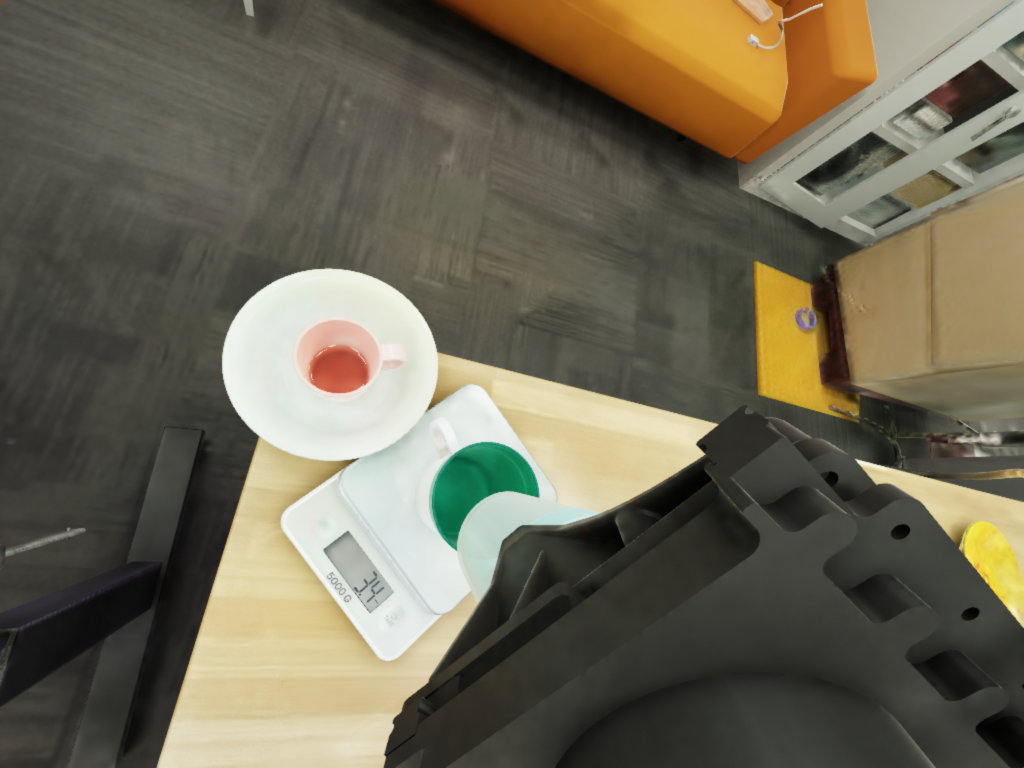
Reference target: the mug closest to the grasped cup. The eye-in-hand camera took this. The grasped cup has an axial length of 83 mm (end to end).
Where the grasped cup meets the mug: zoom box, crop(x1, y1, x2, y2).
crop(300, 350, 660, 710)
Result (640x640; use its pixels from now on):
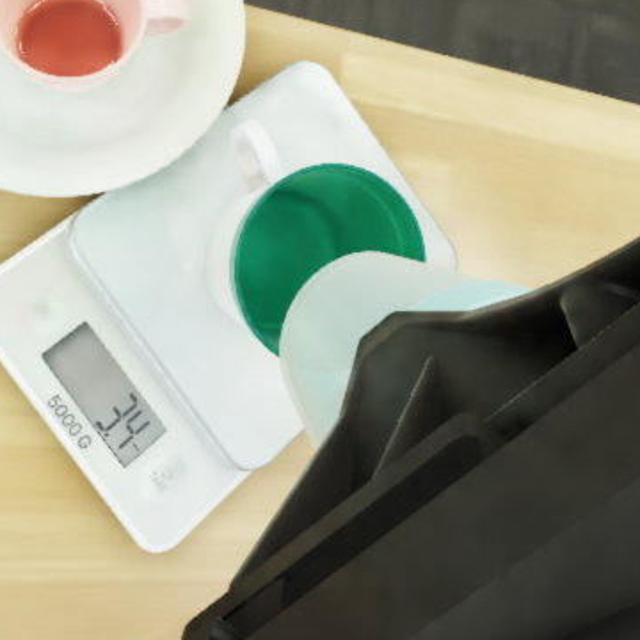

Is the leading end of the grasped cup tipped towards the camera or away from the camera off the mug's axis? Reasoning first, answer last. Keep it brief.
Leading end at (358, 335)
10 mm back along its center line: (371, 346)
If it were straight, that would be at (369, 339)
The difference has a component of 3.7 px away from the camera
At about 2.93 px/mm, that's 3.7 / 2.93 = 1.3 mm
Its rear end leans asin(1.3 / 10) = 7° that way, so its leading end points towards the camera
Final answer: towards

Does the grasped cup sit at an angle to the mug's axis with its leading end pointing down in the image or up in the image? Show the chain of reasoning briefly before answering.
Leading end at (358, 335)
10 mm back along its center line: (371, 346)
If it were straight, that would be at (369, 339)
The difference has a component of 6.3 px down in the image
At about 3.39 px/mm, that's 6.3 / 3.39 = 1.9 mm
Its rear end leans asin(1.9 / 10) = 11° that way, so its leading end points up in the image
Final answer: up
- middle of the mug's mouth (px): (335, 264)
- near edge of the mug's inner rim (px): (243, 241)
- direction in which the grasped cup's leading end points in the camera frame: [-0.44, 0.00, 0.90]
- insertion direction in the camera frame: [-0.37, 0.21, 0.90]
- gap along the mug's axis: 29.0 mm
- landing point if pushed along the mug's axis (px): (330, 325)
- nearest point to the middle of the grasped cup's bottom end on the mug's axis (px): (363, 267)
